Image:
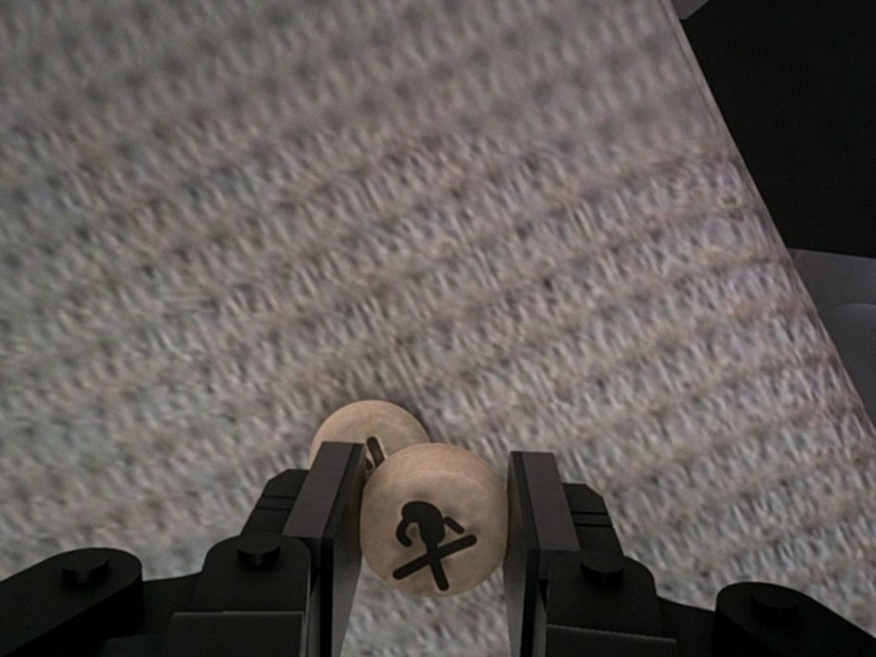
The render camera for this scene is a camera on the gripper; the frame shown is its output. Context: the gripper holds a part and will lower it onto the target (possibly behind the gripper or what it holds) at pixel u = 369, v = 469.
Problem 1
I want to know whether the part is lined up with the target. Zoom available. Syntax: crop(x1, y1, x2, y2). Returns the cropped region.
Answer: crop(280, 180, 750, 650)
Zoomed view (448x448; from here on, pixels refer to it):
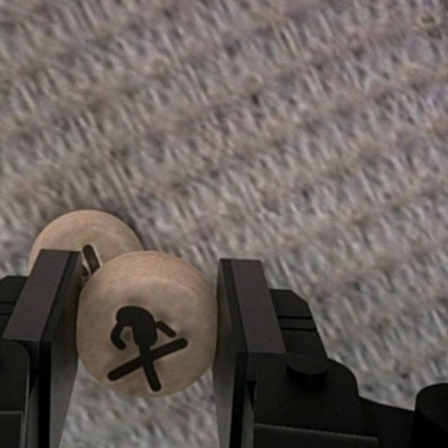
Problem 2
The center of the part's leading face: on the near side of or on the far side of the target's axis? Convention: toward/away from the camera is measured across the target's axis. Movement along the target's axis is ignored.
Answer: Near side
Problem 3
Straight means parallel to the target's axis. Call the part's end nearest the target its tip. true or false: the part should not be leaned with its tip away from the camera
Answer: false
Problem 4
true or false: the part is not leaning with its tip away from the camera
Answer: true
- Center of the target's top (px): (85, 275)
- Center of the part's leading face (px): (148, 307)
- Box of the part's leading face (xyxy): [81, 247, 216, 363]
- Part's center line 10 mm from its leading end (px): (146, 339)
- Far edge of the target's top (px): (74, 329)
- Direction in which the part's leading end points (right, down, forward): [0.03, -0.37, 0.93]
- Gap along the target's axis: 29.6 mm
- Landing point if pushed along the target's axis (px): (151, 263)
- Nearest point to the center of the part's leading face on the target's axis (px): (70, 320)
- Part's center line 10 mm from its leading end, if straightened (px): (147, 325)
